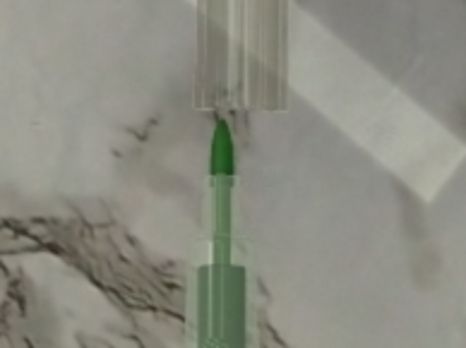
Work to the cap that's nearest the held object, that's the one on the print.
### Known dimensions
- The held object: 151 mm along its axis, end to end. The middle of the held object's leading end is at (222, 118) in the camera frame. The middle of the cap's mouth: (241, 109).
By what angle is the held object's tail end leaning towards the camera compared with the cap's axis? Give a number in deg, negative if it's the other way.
+10
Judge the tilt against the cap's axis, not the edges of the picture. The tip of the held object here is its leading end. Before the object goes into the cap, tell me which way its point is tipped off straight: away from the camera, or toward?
Away
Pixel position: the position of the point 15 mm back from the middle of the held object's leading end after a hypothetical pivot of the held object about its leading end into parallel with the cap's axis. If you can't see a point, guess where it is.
(220, 257)
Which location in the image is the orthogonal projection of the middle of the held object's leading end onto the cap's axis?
(241, 119)
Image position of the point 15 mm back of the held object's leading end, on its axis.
(222, 258)
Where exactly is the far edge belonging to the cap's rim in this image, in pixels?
(240, 109)
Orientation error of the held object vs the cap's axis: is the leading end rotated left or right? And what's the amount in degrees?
left, 1°
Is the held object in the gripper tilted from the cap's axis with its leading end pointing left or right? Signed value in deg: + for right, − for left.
-1
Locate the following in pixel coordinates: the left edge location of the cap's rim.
(202, 108)
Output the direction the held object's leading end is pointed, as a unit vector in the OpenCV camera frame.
[0.00, -1.00, -0.03]
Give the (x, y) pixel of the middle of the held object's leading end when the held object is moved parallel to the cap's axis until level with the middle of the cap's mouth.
(222, 108)
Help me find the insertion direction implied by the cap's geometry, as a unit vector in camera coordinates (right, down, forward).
[0.03, -0.98, -0.21]
